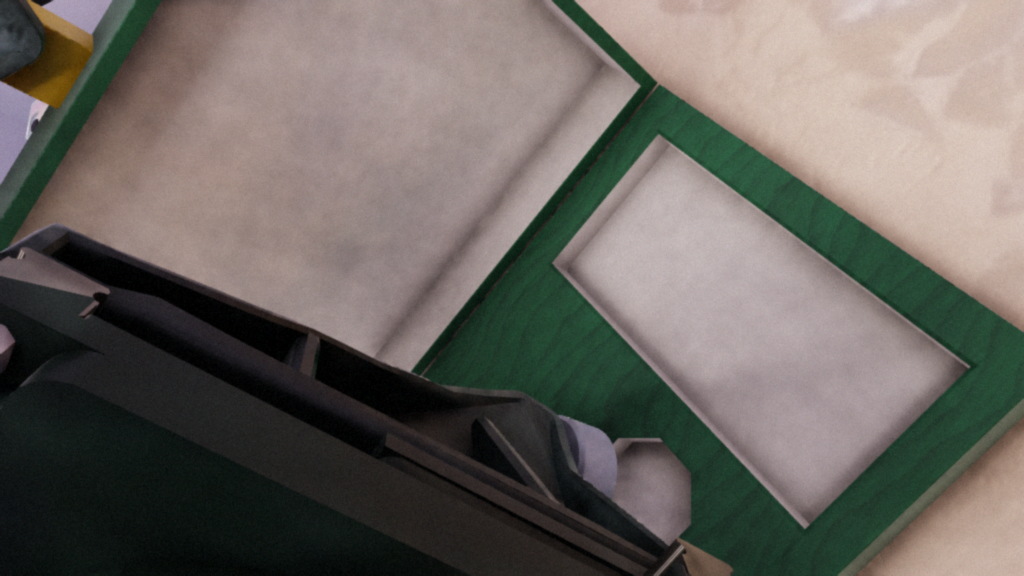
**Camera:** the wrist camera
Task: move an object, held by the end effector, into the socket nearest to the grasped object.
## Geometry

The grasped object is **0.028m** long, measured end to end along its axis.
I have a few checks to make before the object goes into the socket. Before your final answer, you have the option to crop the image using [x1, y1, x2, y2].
[470, 266, 780, 576]
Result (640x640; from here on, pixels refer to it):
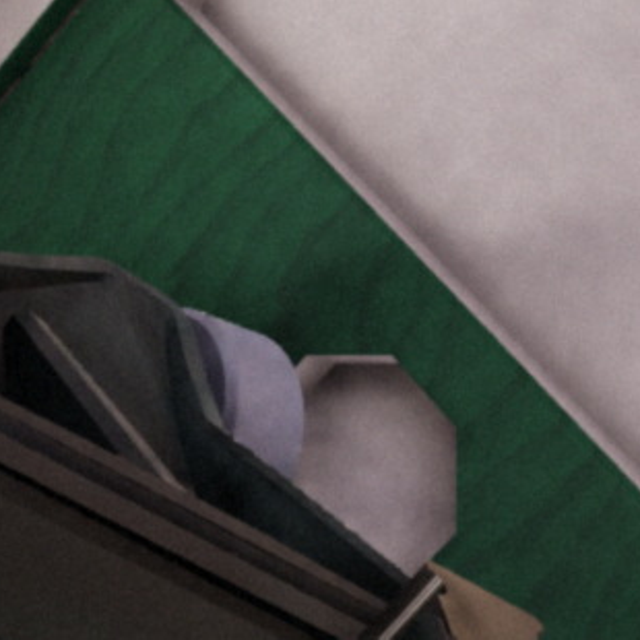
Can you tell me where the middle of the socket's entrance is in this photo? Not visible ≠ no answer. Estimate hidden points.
(341, 474)
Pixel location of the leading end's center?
(231, 438)
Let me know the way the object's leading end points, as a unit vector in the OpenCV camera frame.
[0.77, 0.36, 0.53]
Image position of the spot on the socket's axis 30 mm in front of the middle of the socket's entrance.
(212, 456)
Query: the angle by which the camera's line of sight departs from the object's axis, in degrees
48°
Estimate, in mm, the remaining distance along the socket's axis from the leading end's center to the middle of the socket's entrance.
11.6 mm
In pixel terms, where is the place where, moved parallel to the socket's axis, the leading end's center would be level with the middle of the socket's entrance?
(279, 446)
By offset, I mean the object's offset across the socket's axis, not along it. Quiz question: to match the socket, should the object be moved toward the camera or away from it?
Toward it
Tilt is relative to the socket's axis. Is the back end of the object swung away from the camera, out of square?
Yes
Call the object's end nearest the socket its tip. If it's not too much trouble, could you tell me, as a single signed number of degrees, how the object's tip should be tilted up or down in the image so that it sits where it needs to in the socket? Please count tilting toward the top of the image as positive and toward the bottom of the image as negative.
+7°
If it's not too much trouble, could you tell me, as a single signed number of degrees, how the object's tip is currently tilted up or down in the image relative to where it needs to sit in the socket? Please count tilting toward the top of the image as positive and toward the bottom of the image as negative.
-7°
